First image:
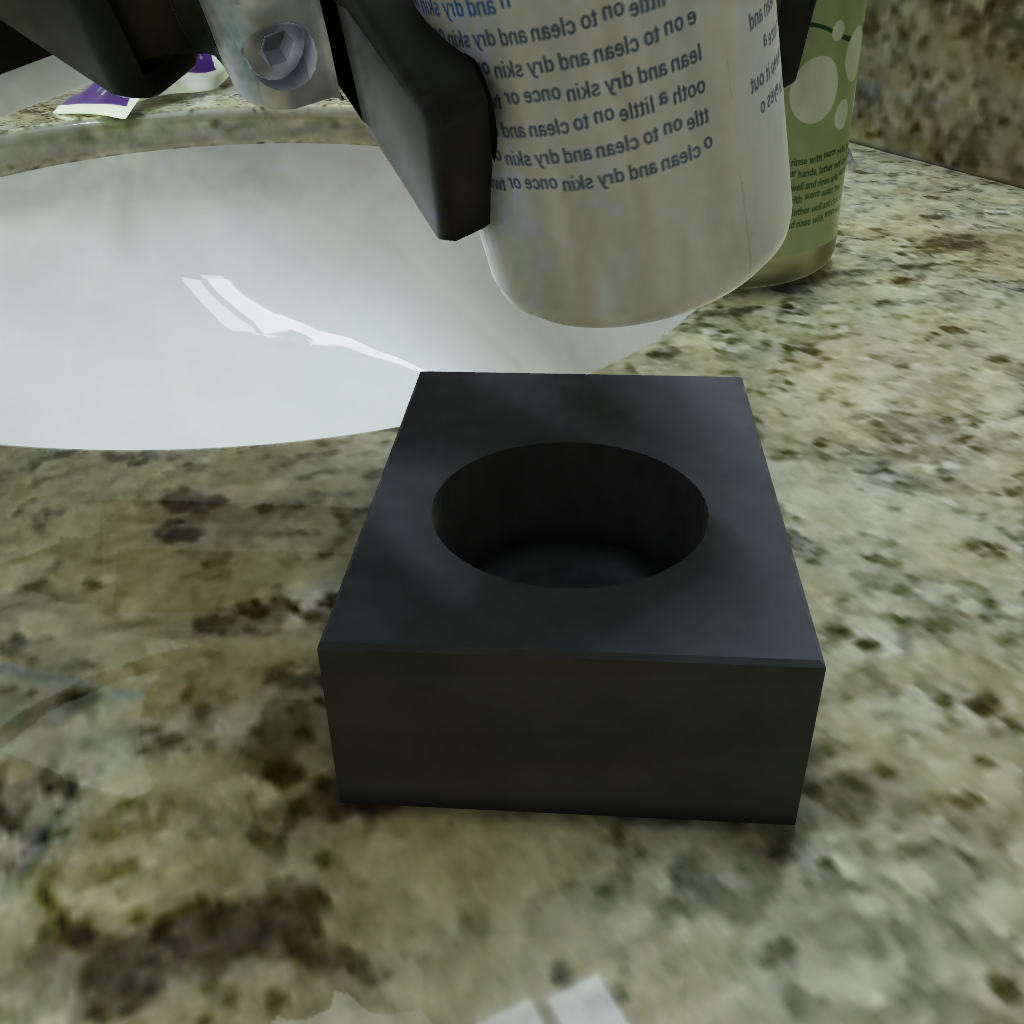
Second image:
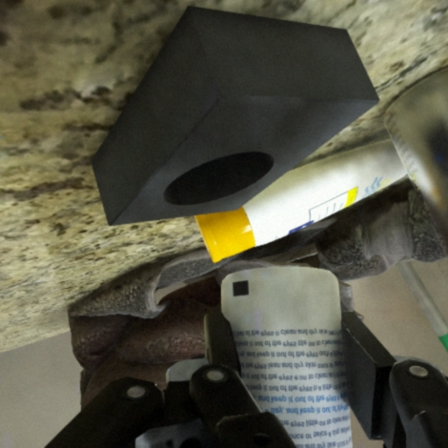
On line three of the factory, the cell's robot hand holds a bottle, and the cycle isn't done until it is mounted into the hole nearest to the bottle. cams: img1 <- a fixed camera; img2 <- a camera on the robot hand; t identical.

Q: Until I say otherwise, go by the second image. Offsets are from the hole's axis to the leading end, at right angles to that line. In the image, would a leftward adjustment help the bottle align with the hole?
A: Yes

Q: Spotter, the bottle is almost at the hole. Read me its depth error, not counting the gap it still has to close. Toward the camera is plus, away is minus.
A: -3.6 mm

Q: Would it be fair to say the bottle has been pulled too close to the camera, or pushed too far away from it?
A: pushed

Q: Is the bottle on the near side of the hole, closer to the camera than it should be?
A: No

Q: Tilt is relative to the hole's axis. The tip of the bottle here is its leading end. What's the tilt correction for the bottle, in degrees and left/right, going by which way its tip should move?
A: 17° left

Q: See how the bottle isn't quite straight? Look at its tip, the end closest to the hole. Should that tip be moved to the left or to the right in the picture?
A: Left
